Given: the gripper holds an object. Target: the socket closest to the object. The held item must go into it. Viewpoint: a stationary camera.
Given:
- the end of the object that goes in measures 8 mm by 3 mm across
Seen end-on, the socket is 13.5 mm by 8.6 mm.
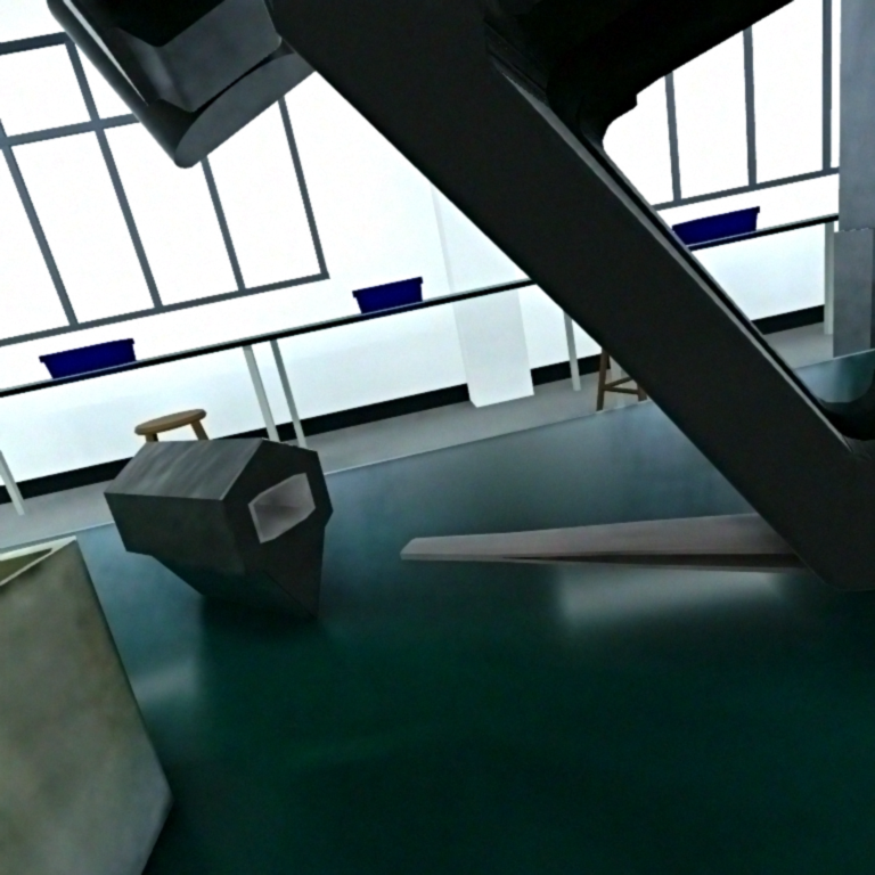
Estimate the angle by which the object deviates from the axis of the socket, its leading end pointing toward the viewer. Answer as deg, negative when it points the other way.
0

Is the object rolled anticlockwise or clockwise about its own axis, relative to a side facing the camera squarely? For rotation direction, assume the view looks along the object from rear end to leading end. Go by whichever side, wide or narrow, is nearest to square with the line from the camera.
anticlockwise

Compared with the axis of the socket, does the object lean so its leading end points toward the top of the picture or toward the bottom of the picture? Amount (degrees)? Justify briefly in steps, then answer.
Leading end at (408, 548)
50 mm back along its center line: (757, 541)
If it were straight, that would be at (760, 586)
The difference has a component of 45.2 px toward the top of the picture
At about 8.73 px/mm, that's 45.2 / 8.73 = 5.2 mm
Its rear end leans asin(5.2 / 50) = 6° that way, so its leading end points toward the bottom of the picture
Answer: 6° down

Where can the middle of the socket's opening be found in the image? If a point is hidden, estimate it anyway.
(284, 506)

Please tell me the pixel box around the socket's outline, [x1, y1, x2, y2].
[251, 474, 312, 541]

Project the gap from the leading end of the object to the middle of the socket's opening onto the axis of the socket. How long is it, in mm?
32.1 mm
